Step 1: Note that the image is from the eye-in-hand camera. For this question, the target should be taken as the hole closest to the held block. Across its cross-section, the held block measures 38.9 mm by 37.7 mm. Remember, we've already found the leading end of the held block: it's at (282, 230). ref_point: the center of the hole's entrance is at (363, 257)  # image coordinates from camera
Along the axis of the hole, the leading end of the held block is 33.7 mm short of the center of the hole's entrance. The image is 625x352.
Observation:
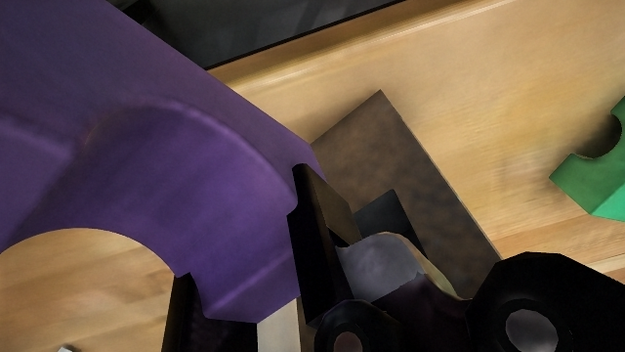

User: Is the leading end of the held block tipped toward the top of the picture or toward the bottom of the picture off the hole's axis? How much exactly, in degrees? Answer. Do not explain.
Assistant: Up, 9 degrees
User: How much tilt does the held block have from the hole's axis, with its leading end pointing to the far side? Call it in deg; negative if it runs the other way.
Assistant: 12
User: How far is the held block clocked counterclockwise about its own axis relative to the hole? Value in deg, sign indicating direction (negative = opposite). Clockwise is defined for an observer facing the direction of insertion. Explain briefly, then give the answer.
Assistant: Across its leading end, its midline runs from (238, 264) to (333, 191)
Matched to the hole, that would run from (238, 262) to (333, 193)
So it's rolled about 2° counterclockwise
Final answer: 2
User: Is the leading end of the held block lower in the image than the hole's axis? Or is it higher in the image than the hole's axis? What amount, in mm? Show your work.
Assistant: Leading end at (282, 230), hole at (363, 257)
Gap along the axis ≈ 33.7 mm
Pushed straight in, it lands at (351, 276)
Its miss has a component of 22.6 px toward the bottom of the picture
Scale that way ≈ 2.99 px/mm
Offset = 22.6 / 2.99 = 7.6 mm
Final answer: Lower, 7.6 mm
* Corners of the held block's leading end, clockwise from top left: (229, 213), (310, 143), (363, 256), (250, 330)
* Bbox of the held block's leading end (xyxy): [229, 143, 363, 330]
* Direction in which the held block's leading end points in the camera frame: [0.61, 0.36, 0.71]
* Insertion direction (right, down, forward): [0.64, 0.55, 0.54]
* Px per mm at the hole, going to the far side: 2.3
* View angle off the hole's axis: 42 degrees
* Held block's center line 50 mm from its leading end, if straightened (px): (109, 113)
